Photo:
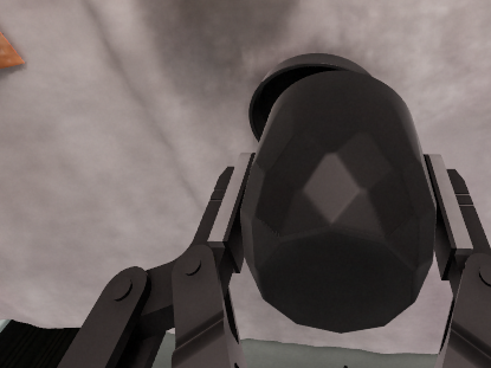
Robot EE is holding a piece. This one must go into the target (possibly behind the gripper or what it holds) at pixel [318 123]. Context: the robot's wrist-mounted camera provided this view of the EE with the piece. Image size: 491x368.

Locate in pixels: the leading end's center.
(339, 136)

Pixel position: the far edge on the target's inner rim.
(315, 169)

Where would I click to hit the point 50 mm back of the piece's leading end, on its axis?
(337, 230)

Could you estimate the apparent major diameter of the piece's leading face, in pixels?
147 px

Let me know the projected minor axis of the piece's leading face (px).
120 px

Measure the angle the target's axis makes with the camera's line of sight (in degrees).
42.7°

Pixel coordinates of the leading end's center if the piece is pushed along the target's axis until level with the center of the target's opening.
(340, 112)

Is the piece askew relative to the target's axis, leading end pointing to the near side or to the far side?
Far side

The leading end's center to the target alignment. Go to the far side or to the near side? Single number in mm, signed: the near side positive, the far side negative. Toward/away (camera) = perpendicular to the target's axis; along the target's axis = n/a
-10.0

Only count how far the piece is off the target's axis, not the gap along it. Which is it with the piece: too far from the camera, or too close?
Too close to the camera, 10.0 mm.

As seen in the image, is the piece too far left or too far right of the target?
Too far right

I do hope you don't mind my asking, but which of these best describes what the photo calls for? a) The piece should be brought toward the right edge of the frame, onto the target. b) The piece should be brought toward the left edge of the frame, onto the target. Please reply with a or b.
b
